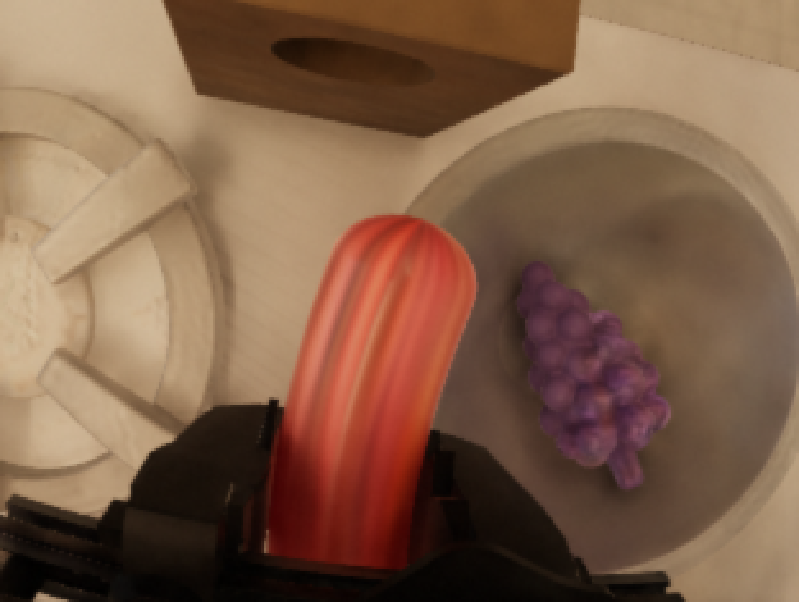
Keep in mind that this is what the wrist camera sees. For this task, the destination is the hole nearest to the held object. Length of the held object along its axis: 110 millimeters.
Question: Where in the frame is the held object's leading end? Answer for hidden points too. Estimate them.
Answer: x=405, y=215

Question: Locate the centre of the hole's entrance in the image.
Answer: x=352, y=63

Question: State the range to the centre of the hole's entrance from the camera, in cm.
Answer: 12.9 cm

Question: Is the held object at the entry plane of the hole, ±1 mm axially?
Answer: No

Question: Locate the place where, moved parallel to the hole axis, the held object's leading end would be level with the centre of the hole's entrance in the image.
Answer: x=428, y=68

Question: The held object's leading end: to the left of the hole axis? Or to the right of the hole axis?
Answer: Right

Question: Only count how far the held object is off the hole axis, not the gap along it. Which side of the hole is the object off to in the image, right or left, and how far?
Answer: Right, 13.6 mm

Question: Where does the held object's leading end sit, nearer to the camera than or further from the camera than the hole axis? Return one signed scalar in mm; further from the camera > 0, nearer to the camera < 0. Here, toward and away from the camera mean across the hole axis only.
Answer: -5.5

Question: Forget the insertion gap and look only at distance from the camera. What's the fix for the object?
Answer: Move it away from the camera.

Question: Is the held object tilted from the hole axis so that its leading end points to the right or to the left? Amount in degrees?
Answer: Left, 0.9°

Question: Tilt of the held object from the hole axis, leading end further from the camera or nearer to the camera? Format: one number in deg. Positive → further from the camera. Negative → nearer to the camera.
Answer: -4.7

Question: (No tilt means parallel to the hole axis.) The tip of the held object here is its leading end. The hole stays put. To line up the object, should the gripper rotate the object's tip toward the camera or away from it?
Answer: Rotate the tip 4.7° away from the camera.
